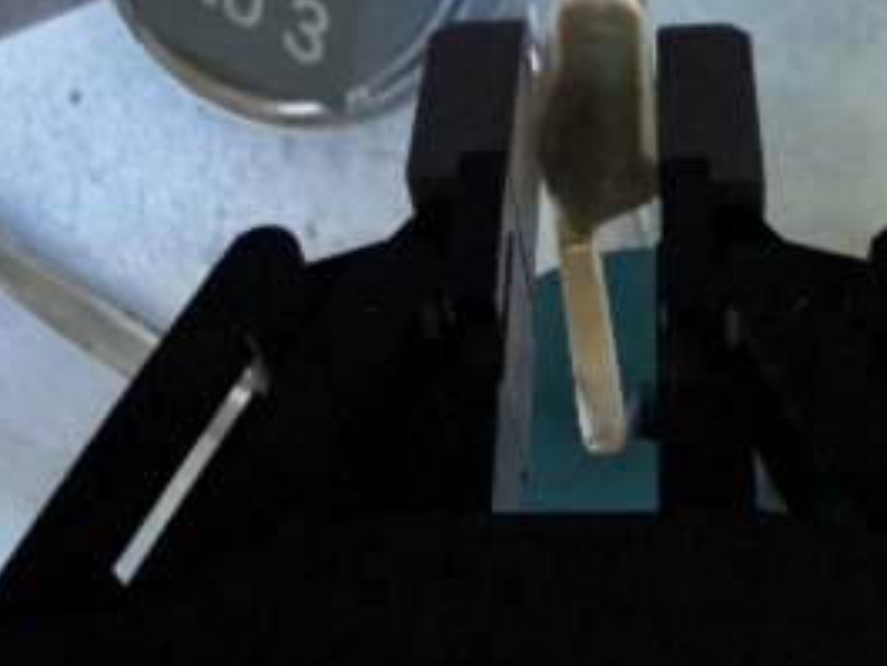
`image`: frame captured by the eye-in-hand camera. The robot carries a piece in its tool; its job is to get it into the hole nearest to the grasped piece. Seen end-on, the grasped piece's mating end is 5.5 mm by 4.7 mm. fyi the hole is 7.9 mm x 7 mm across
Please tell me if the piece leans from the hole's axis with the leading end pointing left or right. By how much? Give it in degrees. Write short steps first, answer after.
Leading end at (605, 436)
50 mm back along its center line: (562, 123)
If it were straight, that would be at (601, 140)
The difference has a component of 39.4 px left
At about 11.16 px/mm, that's 39.4 / 11.16 = 3.5 mm
Its tail end leans asin(3.5 / 50) = 4° that way, so its leading end points right
=> 4 deg right
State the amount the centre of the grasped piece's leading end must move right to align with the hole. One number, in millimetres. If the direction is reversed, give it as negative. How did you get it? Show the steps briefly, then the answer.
Leading end at (605, 436), hole at (656, 413)
Gap along the axis ≈ 0.4 mm
Pushed straight in, it lands at (605, 438)
Its miss has a component of 50.9 px left
Scale that way ≈ 8.55 px/mm
Offset = 50.9 / 8.55 = 6.0 mm
=> 6.0
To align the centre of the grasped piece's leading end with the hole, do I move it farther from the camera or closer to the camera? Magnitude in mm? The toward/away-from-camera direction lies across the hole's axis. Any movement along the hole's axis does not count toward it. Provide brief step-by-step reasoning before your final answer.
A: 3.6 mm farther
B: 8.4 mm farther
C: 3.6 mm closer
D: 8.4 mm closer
Leading end at (605, 436), hole at (656, 413)
Gap along the axis ≈ 0.4 mm
Pushed straight in, it lands at (605, 438)
Its miss has a component of 25.8 px closer to the camera
Scale that way ≈ 7.23 px/mm
Offset = 25.8 / 7.23 = 3.6 mm
=> A
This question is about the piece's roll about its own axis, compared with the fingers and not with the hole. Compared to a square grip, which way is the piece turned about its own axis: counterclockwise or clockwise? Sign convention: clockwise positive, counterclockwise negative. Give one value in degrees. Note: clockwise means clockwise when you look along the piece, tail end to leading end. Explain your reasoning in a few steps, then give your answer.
Across its leading end, its midline runs from (585, 437) to (624, 435)
Square in the fingers, that would run from (585, 436) to (624, 435)
So it's rolled about 1° counterclockwise
=> -1
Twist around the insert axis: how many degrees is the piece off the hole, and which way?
18°, counterclockwise
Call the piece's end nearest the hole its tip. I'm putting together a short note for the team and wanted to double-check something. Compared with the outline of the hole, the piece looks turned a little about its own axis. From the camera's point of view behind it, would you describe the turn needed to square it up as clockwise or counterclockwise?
Clockwise
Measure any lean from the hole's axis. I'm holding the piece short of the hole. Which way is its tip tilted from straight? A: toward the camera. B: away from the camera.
A
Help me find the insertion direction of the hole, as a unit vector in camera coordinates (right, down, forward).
[0.00, 0.62, 0.78]
